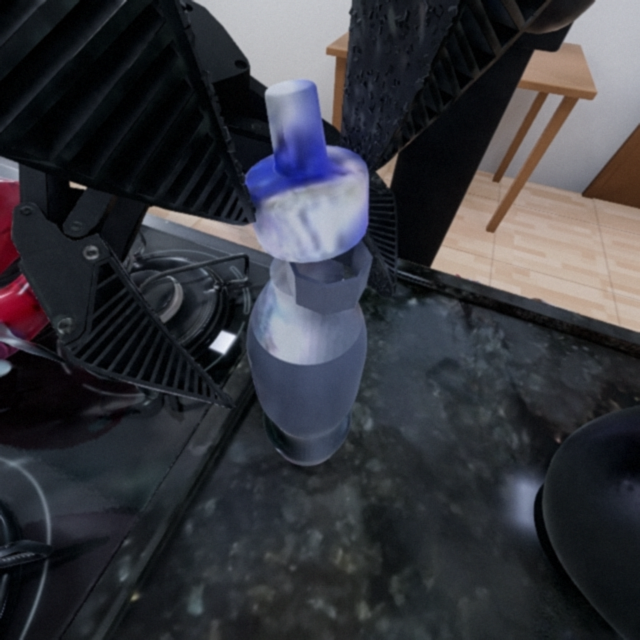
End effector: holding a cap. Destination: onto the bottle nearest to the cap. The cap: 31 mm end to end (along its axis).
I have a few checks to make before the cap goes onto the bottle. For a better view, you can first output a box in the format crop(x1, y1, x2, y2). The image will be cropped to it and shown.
crop(190, 50, 500, 360)
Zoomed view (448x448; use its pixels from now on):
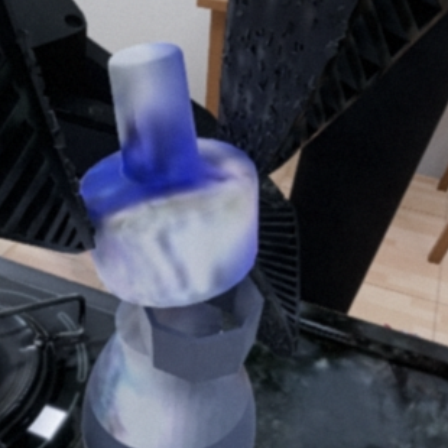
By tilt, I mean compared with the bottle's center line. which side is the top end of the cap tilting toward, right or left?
left
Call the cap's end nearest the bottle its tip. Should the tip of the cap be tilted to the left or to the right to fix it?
The tip should be tilted to the left.
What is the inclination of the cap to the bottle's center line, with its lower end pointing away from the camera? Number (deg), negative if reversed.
-4
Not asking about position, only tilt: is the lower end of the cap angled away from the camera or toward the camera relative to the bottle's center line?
Toward
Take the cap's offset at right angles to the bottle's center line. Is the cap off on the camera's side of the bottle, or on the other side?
the other side
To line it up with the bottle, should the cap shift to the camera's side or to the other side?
the camera's side
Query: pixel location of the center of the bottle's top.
(200, 296)
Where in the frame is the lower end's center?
(176, 256)
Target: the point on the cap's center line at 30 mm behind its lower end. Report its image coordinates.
(145, 61)
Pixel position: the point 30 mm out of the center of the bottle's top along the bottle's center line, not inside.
(213, 133)
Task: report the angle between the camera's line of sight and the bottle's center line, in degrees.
47 degrees
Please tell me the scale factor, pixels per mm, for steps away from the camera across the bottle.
3.6
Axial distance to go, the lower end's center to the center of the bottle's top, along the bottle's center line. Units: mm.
6.4 mm
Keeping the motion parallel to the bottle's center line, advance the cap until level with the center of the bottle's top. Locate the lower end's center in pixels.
(175, 282)
